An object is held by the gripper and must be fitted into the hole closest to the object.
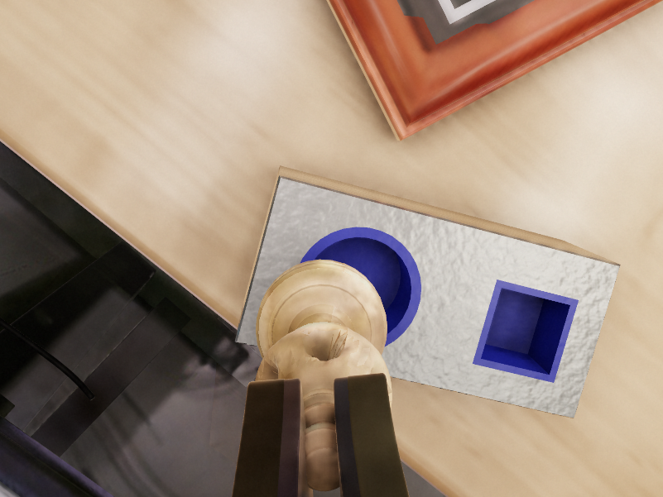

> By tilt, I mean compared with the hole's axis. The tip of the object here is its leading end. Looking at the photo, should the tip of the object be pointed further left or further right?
It should be pointed further left.

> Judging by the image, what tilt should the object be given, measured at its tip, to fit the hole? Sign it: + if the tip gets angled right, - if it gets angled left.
-2.5°

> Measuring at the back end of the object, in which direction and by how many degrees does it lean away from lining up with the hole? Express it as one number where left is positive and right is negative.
+2.5°

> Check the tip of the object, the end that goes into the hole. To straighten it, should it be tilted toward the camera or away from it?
Toward the camera

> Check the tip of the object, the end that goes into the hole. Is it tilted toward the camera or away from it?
Away from it

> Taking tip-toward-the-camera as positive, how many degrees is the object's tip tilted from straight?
-4.3 degrees

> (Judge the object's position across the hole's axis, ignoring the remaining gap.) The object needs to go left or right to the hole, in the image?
Right

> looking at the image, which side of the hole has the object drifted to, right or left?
left

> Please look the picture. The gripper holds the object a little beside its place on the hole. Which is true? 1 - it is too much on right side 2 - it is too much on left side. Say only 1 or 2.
2

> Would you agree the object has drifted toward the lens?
Yes

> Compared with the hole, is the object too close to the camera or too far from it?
Too close
